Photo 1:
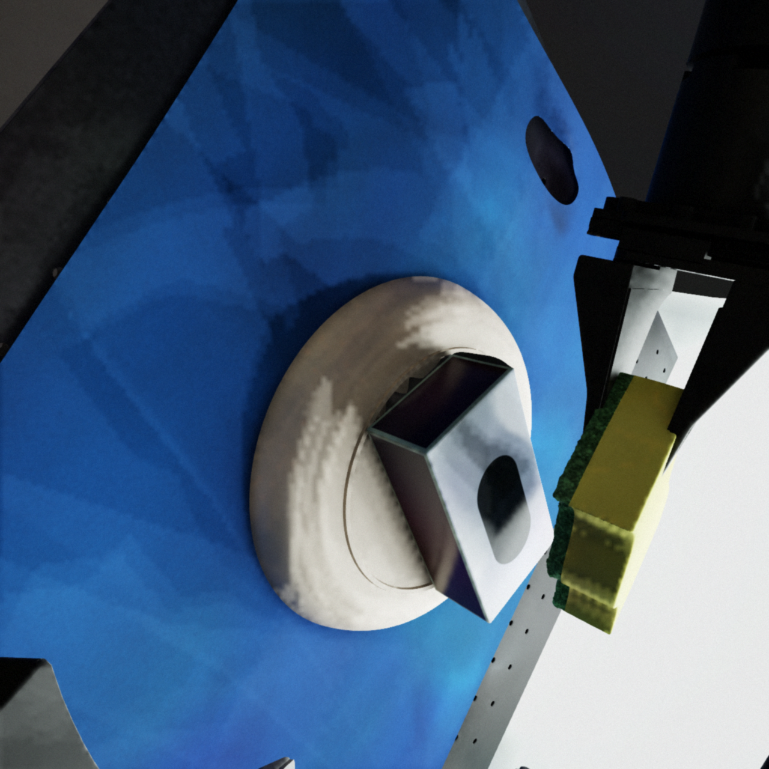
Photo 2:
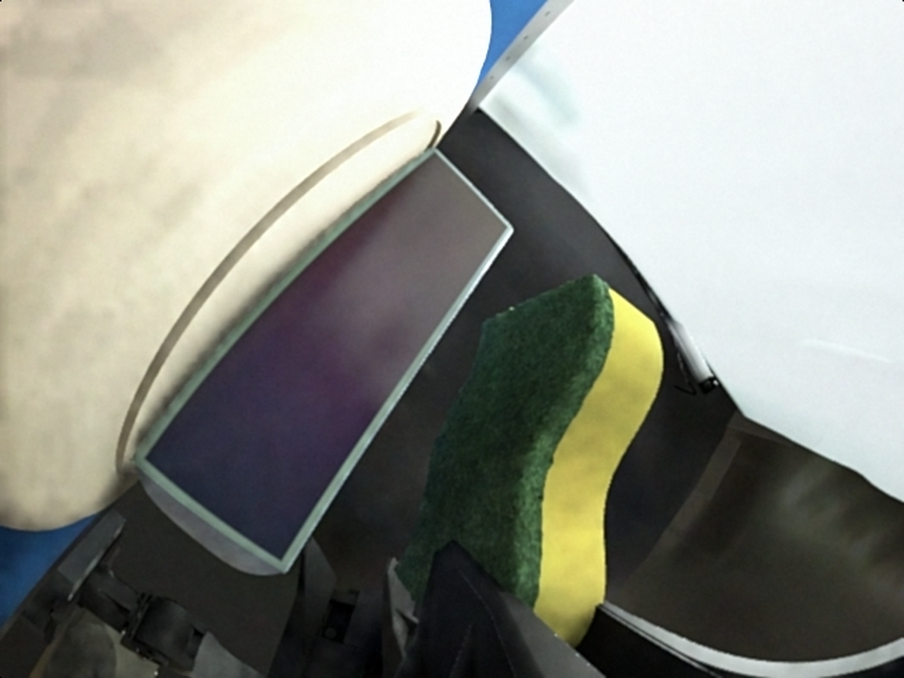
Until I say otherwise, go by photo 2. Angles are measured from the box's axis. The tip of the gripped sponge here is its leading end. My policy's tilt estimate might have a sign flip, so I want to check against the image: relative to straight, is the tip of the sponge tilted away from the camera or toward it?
The tip is tilted away from the camera.

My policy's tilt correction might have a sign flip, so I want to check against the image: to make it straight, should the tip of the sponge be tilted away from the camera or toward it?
The tip should be tilted toward the camera.

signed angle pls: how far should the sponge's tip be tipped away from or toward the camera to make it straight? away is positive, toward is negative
-2°

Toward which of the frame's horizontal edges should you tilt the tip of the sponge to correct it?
Toward the top edge

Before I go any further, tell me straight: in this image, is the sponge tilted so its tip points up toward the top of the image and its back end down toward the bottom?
No

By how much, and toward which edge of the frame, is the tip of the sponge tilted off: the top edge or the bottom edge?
15° toward the bottom edge

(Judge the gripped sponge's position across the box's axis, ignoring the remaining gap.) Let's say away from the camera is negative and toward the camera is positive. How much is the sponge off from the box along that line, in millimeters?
+19 mm
